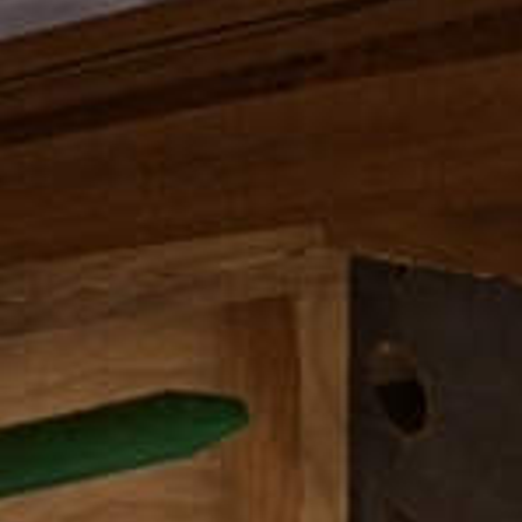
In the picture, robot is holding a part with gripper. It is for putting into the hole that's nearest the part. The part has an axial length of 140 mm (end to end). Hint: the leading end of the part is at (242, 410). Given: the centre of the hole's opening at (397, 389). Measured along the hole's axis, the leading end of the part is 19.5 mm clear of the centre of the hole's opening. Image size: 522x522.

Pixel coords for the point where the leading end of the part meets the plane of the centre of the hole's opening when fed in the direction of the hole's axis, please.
(418, 386)
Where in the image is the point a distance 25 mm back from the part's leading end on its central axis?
(44, 454)
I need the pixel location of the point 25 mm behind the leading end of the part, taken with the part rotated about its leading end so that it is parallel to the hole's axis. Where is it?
(35, 439)
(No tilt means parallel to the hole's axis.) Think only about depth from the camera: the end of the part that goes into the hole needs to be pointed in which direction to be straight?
Toward the camera
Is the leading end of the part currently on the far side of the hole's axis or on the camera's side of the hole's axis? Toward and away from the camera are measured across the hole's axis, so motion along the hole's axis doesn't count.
camera's side
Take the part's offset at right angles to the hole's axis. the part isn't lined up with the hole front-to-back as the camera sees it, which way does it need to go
back, away from the camera
